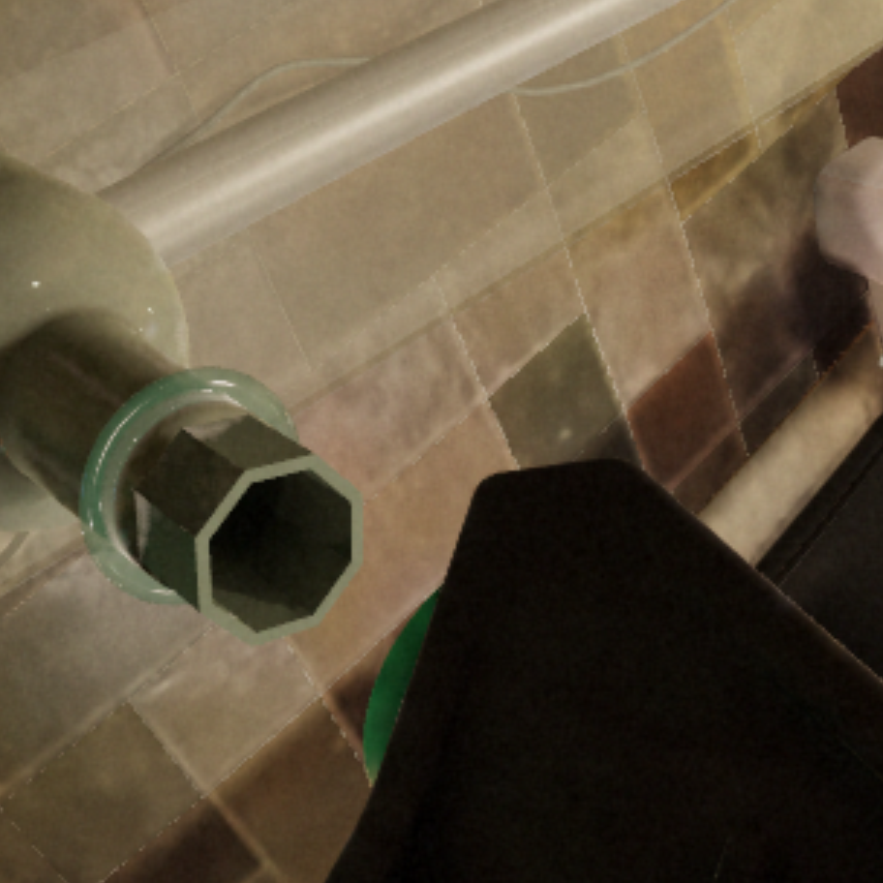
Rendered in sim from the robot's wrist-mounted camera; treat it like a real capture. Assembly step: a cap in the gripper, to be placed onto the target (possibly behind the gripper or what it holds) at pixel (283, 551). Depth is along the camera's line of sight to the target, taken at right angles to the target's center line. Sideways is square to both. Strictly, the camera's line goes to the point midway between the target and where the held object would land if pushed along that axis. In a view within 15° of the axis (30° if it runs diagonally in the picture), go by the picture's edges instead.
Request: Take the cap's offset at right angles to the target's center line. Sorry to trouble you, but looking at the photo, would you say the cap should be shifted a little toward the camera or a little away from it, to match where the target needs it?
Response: away

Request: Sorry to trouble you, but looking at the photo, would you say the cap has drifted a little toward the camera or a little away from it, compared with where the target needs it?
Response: toward
